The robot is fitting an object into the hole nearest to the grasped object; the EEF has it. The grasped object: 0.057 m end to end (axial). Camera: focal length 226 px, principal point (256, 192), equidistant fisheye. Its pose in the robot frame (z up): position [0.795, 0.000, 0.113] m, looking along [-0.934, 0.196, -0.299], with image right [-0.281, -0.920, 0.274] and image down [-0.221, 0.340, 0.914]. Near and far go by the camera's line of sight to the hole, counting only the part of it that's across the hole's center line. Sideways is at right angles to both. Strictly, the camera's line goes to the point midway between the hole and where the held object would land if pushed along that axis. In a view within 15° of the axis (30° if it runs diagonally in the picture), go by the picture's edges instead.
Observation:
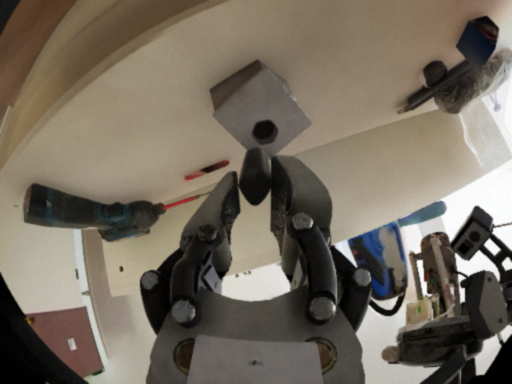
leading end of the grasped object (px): (255, 150)
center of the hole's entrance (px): (265, 132)
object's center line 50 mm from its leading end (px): (255, 194)
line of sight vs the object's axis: 28.1°
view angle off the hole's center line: 16.5°
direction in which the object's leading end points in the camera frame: [0.01, -0.62, 0.78]

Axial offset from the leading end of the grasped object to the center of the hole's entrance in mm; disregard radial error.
Unclear from this far: about 0 to 13 mm. A closer look would help.
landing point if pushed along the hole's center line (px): (255, 148)

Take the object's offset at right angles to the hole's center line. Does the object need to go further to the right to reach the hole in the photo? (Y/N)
Y

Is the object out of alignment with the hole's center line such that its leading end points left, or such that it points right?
right

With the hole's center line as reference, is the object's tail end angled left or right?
left

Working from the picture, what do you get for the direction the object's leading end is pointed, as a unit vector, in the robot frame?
[-0.59, -0.07, -0.80]

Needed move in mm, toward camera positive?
9.2 mm

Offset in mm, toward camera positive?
-9.2 mm

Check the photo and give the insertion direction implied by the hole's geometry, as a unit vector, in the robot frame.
[-0.67, 0.09, -0.74]

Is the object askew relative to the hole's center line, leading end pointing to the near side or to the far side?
near side

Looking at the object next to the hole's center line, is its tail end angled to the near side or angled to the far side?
far side
